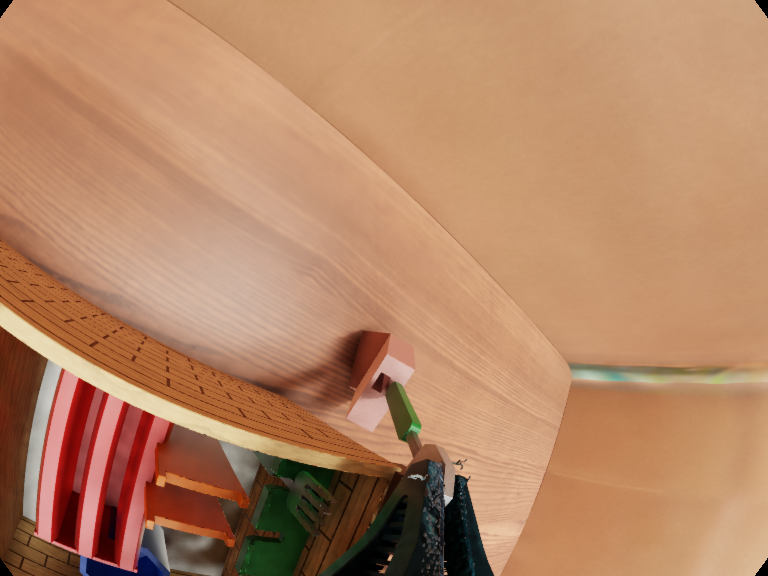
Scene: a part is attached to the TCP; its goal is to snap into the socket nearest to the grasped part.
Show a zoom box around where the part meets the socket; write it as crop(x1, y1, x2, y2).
crop(330, 350, 430, 450)
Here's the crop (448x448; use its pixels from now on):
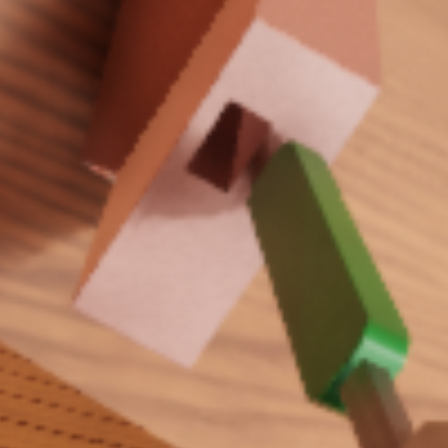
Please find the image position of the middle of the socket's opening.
x=228, y=146
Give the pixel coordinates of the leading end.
x=282, y=174
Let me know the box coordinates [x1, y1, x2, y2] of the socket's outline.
[183, 98, 273, 193]
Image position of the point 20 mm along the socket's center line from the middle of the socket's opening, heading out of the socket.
x=217, y=204
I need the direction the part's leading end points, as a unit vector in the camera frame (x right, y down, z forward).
[-0.11, -0.06, 0.99]
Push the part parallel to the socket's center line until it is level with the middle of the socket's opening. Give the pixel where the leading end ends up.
x=283, y=167
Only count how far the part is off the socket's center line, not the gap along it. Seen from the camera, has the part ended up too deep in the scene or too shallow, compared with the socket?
Too deep
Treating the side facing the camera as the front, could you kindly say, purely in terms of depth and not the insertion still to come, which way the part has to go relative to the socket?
Toward the front
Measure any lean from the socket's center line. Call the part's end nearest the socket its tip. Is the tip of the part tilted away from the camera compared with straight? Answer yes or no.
yes
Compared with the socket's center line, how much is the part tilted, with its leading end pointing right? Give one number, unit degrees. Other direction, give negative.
-10
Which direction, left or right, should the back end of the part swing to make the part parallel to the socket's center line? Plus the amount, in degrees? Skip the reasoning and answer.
10° left
